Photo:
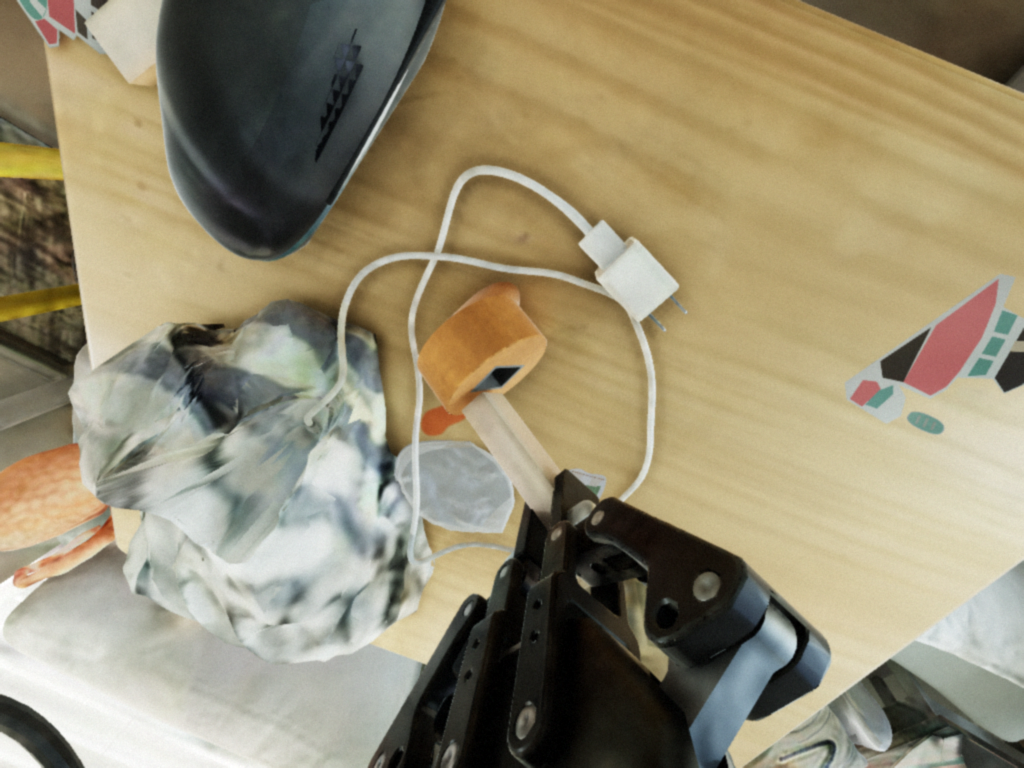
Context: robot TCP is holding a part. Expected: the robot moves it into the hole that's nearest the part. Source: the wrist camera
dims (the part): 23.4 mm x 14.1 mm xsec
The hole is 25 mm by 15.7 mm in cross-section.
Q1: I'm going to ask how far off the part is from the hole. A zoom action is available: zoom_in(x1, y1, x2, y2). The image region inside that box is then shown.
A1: zoom_in(360, 310, 590, 540)
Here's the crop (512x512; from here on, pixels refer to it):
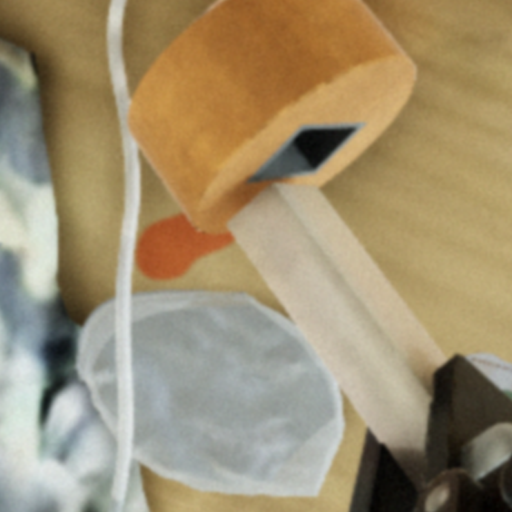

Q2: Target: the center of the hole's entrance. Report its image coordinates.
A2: (309,151)

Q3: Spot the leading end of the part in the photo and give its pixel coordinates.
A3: (272,203)

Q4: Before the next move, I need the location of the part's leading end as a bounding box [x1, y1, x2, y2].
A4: [224, 180, 316, 224]

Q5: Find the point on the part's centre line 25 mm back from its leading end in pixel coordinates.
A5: (339,295)

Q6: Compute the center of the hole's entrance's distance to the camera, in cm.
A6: 19.8 cm

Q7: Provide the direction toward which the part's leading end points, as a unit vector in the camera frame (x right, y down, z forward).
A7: [-0.59, -0.76, 0.27]

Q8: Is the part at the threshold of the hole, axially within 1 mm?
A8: No

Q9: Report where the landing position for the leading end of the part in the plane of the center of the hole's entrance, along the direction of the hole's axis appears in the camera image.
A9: (260,186)

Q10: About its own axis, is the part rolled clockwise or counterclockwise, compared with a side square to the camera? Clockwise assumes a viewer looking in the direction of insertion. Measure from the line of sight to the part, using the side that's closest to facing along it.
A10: Counterclockwise

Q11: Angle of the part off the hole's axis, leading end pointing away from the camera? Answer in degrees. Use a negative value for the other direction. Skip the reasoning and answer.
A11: 0

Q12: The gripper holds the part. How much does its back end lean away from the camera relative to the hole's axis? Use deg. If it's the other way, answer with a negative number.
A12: 0

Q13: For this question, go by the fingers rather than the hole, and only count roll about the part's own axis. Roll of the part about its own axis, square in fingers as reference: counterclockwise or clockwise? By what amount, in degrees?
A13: 8° clockwise

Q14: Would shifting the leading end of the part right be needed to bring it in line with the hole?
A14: Yes

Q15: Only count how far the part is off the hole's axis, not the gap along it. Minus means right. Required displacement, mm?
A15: -13 mm

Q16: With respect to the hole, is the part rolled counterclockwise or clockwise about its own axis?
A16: Clockwise

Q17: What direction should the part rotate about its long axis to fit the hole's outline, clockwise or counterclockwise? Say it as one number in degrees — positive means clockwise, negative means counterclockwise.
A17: -9
